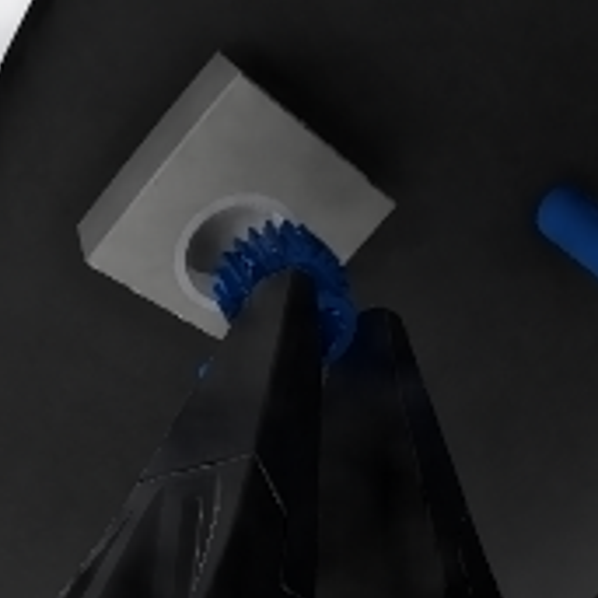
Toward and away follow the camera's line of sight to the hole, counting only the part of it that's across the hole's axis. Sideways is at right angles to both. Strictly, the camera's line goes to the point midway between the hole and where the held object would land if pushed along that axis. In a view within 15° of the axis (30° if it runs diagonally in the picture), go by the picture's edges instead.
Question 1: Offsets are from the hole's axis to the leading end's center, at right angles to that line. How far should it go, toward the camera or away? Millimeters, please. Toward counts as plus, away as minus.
-5.5 mm

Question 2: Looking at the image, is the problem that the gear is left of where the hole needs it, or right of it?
It's right of it.
